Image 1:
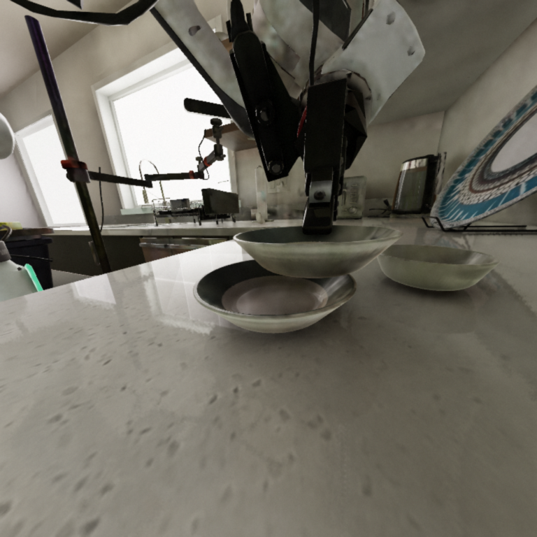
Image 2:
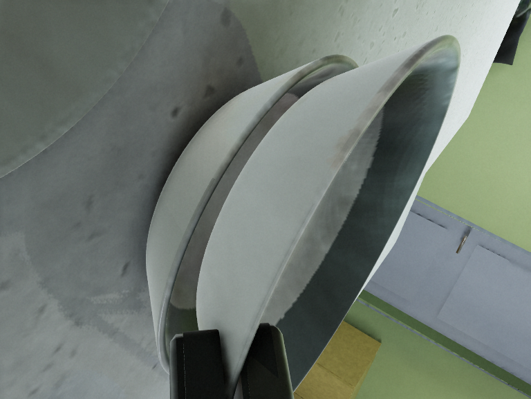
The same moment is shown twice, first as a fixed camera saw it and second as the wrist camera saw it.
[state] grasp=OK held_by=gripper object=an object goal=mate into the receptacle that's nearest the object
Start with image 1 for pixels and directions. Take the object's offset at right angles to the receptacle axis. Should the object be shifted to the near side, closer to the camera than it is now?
Yes

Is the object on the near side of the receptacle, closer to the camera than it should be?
No

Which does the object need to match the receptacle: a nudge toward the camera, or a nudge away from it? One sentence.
It needs a nudge toward the camera.

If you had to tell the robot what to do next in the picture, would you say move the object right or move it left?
I'd say move it left.

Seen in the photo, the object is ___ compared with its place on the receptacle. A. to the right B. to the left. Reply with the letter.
A

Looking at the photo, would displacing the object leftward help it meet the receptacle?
Yes
